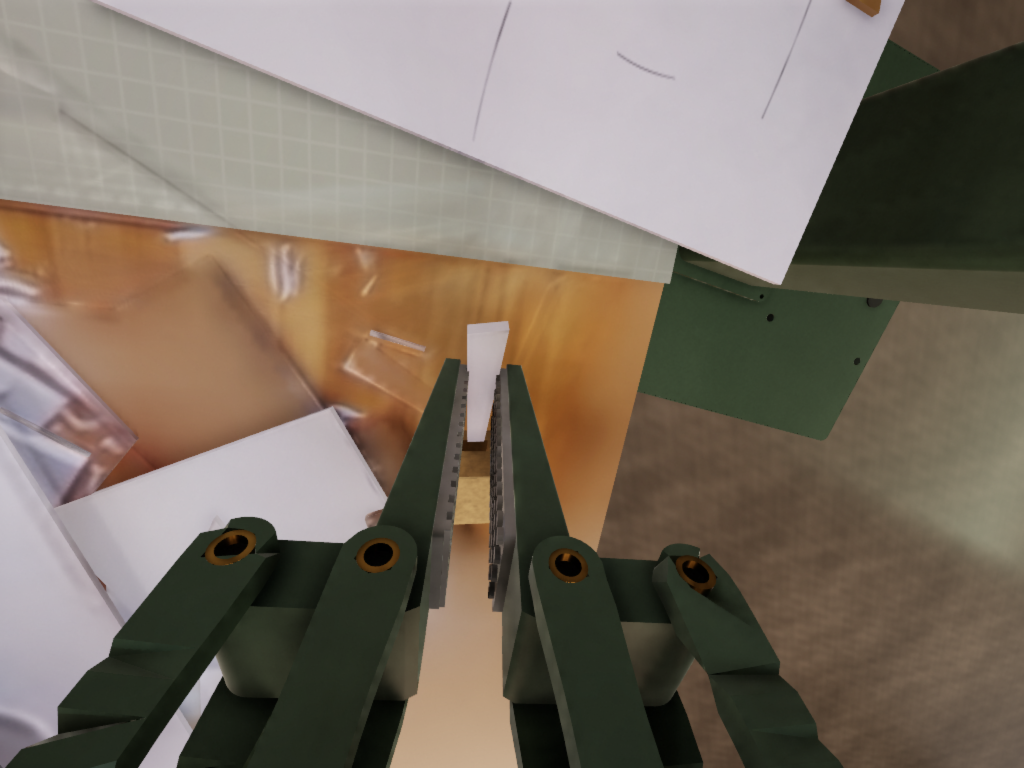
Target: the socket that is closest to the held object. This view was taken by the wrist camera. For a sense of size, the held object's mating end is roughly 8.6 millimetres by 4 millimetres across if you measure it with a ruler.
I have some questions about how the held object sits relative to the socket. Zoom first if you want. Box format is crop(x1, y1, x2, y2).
crop(440, 350, 540, 450)
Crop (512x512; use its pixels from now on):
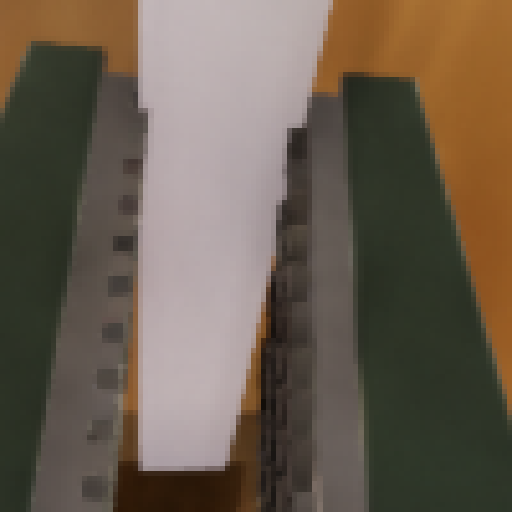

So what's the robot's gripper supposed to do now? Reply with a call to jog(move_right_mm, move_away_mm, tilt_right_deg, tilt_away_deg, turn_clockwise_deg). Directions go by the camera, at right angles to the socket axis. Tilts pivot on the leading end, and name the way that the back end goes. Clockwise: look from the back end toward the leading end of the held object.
jog(0.1, 0.3, 0, 11, -2)

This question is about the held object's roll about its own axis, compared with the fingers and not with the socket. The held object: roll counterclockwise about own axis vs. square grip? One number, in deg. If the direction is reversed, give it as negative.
5

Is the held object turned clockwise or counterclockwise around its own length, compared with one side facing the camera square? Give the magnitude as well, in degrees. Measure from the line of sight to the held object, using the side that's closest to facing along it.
6° counterclockwise
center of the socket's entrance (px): (179, 489)
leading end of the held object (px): (182, 449)
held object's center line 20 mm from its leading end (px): (198, 282)
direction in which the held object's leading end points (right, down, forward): [-0.12, 0.66, 0.74]
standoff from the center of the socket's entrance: 5 mm
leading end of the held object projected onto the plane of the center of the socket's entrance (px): (177, 493)
